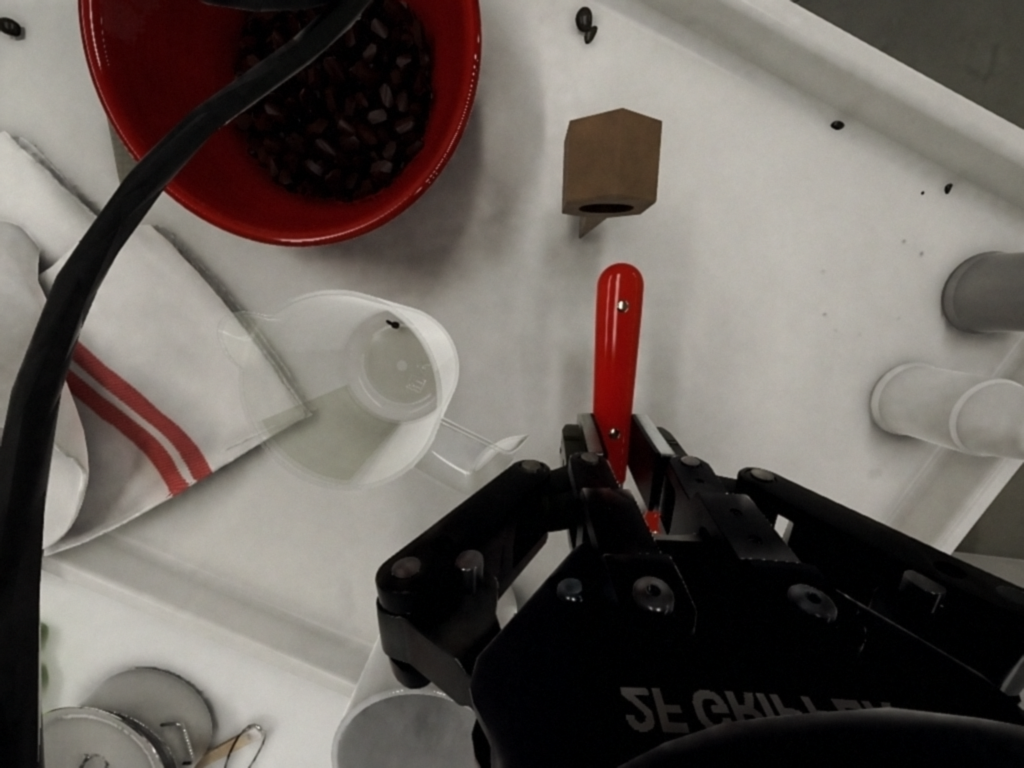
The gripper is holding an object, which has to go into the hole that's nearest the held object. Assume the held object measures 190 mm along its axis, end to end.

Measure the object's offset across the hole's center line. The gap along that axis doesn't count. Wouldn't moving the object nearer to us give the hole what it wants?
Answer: No
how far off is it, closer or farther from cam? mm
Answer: closer, 5 mm
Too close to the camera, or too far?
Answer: Too close.
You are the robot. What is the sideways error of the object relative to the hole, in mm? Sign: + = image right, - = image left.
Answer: +7 mm
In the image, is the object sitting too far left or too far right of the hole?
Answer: Right
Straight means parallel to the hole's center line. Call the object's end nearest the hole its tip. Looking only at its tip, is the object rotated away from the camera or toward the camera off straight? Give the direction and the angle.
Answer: Away from the camera, 3°
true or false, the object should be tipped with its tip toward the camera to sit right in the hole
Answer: true
